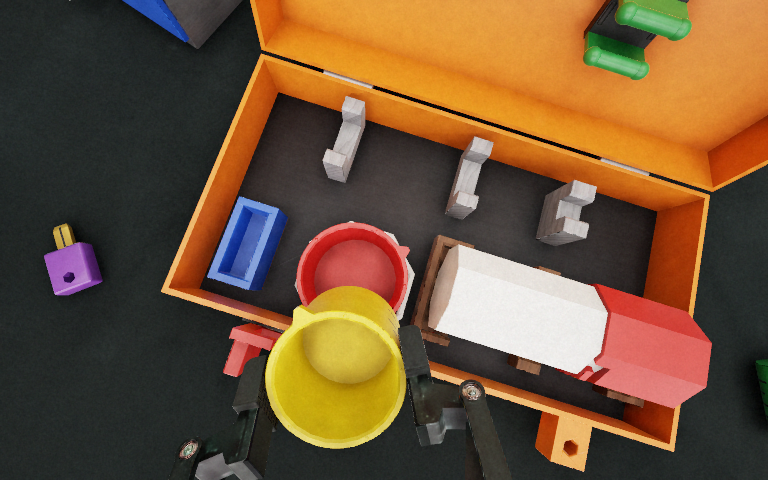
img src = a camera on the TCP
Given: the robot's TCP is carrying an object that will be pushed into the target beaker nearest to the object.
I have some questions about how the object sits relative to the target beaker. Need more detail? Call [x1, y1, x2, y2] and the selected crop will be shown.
[180, 110, 550, 480]
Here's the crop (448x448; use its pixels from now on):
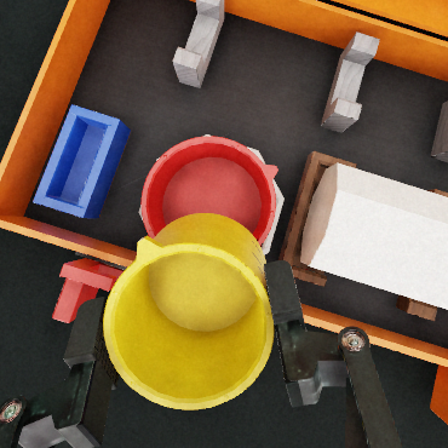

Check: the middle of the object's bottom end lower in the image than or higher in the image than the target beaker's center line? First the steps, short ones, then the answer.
Lower end at [205, 274], target beaker at [209, 202]
Gap along the axis ≈ 7.4 mm
Pushed straight in, it lands at [206, 271]
Its miss has a component of 69.8 px toward the bottom of the picture
Scale that way ≈ 2.49 px/mm
Offset = 69.8 / 2.49 = 28.0 mm
Answer: Lower

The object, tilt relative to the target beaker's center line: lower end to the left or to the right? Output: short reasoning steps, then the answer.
Lower end at [205, 274]
30 mm back along its center line: [194, 307]
If it were straight, that would be at [200, 286]
The difference has a component of 5.3 px to the left
At about 3.22 px/mm, that's 5.3 / 3.22 = 1.6 mm
Its back end leans asin(1.6 / 30) = 3° that way, so its lower end points to the right
Answer: Right

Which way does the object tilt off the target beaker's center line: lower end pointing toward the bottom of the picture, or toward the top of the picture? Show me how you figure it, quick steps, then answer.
Lower end at [205, 274]
30 mm back along its center line: [194, 307]
If it were straight, that would be at [200, 286]
The difference has a component of 21.9 px toward the bottom of the picture
At about 3.34 px/mm, that's 21.9 / 3.34 = 6.6 mm
Its back end leans asin(6.6 / 30) = 13° that way, so its lower end points toward the top of the picture
Answer: Up

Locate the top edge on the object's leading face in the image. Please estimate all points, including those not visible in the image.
[204, 212]

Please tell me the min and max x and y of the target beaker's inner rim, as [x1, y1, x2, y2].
[147, 142, 270, 265]

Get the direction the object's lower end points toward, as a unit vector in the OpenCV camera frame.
[0.00, -0.06, 1.00]

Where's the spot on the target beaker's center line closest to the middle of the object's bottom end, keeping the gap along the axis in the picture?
[208, 201]
